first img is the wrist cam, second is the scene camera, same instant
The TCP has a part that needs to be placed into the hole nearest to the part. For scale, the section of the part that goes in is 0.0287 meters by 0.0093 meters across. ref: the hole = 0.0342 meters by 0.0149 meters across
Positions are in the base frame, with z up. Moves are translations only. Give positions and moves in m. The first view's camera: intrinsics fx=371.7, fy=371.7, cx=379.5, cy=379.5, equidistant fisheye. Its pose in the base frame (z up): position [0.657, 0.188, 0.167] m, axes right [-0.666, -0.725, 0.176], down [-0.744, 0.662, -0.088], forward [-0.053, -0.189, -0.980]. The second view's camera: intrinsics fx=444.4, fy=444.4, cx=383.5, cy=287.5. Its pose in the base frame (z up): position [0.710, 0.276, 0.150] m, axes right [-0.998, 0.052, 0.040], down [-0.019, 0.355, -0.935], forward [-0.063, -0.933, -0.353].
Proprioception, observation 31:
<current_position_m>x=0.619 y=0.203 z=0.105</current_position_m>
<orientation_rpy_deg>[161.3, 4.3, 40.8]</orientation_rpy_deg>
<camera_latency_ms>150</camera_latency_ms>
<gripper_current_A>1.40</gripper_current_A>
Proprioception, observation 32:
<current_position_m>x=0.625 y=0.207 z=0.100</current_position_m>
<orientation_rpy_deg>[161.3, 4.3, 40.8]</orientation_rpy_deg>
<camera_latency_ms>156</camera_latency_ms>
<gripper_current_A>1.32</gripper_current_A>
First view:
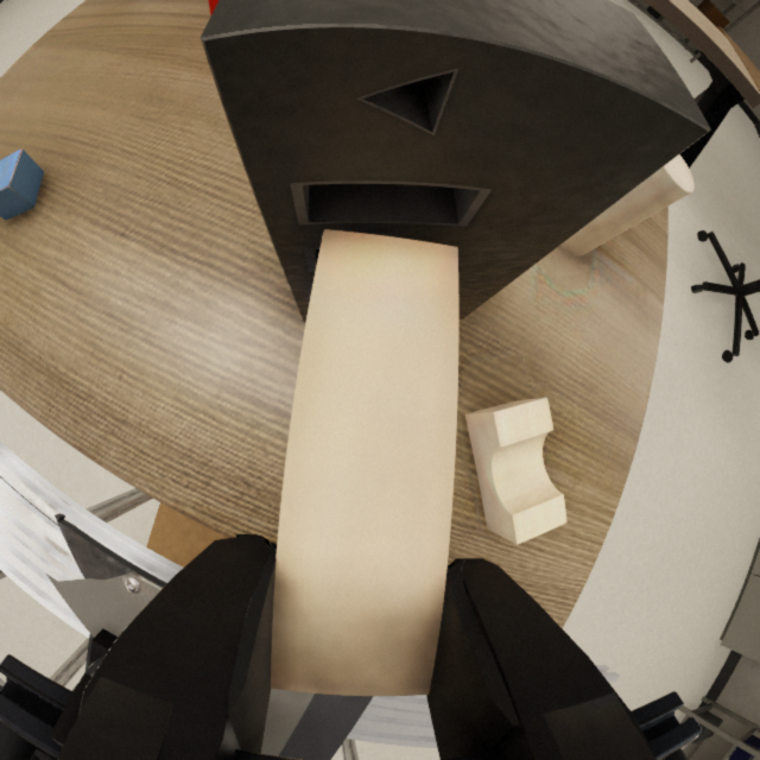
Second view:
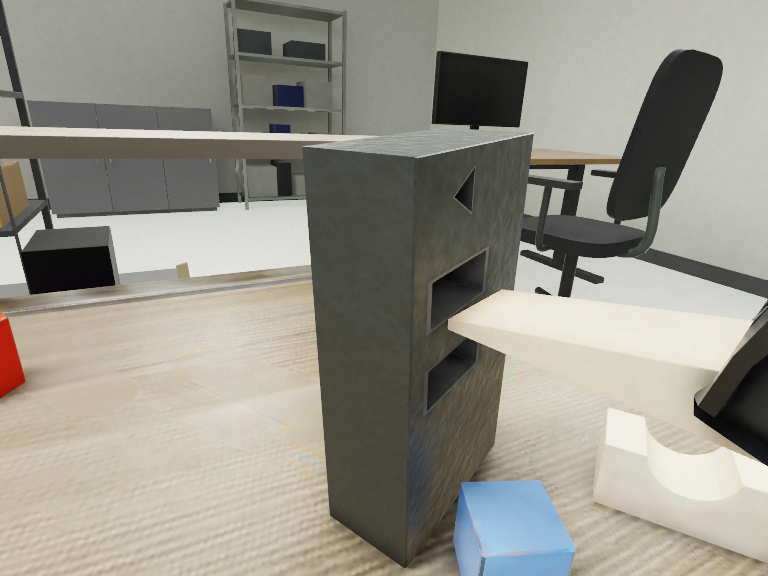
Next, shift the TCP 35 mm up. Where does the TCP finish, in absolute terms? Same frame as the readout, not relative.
x=0.625 y=0.207 z=0.135
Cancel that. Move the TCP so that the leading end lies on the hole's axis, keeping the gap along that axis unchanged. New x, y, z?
x=0.626 y=0.208 z=0.106
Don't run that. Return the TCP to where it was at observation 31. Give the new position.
x=0.619 y=0.203 z=0.105
